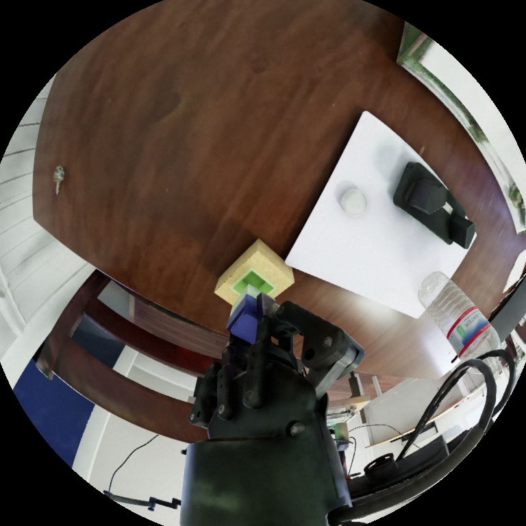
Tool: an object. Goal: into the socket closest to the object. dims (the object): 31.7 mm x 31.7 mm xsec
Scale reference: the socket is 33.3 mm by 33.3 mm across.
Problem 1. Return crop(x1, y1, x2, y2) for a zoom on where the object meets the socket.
crop(200, 240, 310, 350)
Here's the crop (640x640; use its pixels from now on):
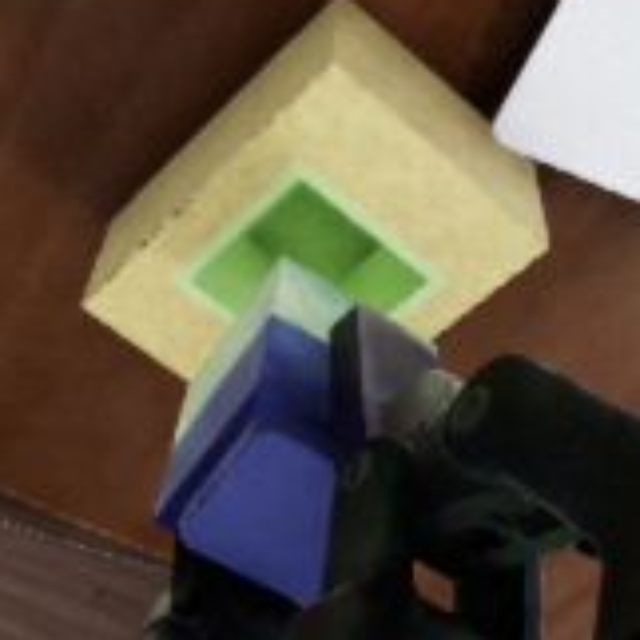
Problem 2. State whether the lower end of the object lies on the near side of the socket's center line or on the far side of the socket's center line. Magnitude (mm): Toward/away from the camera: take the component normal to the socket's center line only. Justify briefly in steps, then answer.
Leading end at (310,364), socket at (307,281)
Gap along the axis ≈ 24.0 mm
Pushed straight in, it lands at (319,283)
Its miss has a component of 0.4 px to the far side
Scale that way ≈ 4.1 px/mm
Offset = 0.4 / 4.1 = 0.1 mm
Answer: far side, 0.1 mm
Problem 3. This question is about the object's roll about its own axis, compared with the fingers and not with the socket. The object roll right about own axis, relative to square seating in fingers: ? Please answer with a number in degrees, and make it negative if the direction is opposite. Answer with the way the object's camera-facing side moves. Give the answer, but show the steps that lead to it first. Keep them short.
Across its leading end, its midline runs from (233,320) to (385,406)
Square in the fingers, that would run from (242,310) to (376,415)
So it's rolled about 9° left
Answer: -9
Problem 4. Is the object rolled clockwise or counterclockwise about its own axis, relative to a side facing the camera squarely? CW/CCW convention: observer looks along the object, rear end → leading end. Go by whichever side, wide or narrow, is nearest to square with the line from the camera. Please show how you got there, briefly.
Across its leading end, its midline runs from (233,320) to (385,406)
Square to the camera, that would run from (221,355) to (400,373)
So it's rolled about 27° clockwise
Answer: clockwise
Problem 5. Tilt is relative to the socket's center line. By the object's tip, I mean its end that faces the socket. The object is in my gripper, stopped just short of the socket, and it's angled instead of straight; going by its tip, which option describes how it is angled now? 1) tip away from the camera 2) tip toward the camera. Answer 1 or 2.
1
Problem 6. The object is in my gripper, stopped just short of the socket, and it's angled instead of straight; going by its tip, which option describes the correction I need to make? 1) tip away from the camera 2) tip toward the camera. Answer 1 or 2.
2
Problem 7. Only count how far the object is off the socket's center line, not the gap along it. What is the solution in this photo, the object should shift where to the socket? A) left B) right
A
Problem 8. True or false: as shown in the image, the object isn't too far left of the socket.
True
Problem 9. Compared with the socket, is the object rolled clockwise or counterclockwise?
counterclockwise
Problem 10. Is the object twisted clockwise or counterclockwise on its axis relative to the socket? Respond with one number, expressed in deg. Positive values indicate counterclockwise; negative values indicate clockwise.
10
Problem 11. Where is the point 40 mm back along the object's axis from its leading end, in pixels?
(296,509)
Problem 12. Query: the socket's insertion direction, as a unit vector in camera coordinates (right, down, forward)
[0.03, -0.50, 0.87]
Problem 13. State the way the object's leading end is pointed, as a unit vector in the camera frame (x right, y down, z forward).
[0.01, -0.35, 0.94]
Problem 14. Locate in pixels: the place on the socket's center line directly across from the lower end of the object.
(298,363)
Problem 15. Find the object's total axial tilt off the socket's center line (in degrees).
9°
